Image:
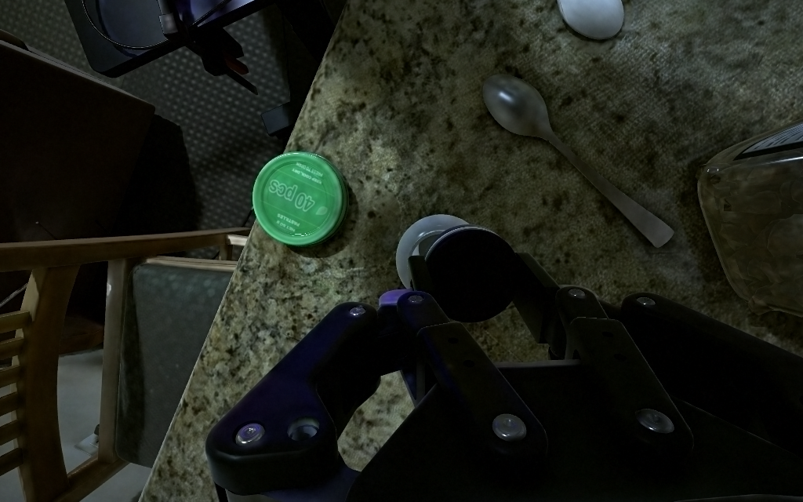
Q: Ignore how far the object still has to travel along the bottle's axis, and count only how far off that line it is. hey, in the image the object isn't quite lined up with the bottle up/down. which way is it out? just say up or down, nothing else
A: up

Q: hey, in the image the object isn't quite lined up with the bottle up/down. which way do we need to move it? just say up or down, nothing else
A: down

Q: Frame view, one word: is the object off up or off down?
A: up

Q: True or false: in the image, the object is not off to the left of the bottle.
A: True

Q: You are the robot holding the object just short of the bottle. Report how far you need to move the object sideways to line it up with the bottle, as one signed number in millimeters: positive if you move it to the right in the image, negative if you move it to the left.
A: -10.6 mm

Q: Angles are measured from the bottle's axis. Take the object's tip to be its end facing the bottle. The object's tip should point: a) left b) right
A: b

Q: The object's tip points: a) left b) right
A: a

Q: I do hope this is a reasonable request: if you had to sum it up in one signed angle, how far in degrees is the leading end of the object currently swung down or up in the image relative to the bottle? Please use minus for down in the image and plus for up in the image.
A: +8.5°

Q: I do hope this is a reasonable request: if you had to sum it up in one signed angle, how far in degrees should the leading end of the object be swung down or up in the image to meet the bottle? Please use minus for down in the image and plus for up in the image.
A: -8.5°

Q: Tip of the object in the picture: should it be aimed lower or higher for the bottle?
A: lower
